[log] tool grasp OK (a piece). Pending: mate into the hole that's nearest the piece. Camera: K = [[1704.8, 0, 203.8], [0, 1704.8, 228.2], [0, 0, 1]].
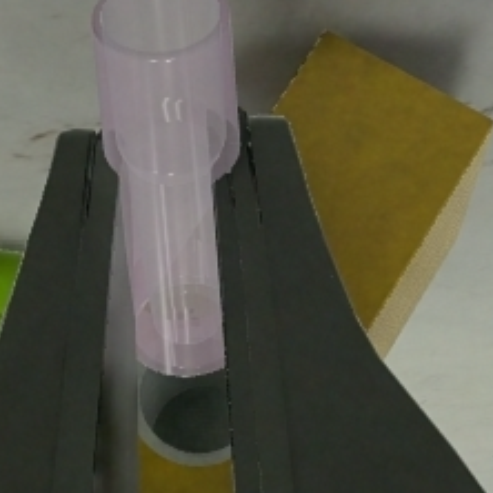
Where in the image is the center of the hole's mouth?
[199, 394]
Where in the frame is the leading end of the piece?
[188, 326]
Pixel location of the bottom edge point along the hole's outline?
[198, 453]
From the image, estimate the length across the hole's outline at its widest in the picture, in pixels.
119
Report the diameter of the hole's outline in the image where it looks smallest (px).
115
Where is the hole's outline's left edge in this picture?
[139, 395]
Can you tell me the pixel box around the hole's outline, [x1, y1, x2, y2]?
[139, 337, 258, 453]
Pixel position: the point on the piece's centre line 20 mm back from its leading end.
[175, 184]
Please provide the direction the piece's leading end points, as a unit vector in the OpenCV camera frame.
[0.05, 0.69, 0.72]
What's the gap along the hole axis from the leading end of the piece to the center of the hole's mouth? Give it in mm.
Unclear when looking along the axis: roughly 21 to 42 mm. A look from the side would settle it.
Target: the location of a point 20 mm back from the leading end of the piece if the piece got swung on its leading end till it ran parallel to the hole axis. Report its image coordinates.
[178, 264]
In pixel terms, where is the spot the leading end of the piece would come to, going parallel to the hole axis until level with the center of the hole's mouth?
[198, 394]
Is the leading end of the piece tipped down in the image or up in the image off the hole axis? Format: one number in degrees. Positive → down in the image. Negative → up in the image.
24.7
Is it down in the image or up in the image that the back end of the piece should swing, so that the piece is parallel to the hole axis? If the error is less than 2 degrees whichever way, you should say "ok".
Down
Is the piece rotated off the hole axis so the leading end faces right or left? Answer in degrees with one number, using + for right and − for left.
1.3
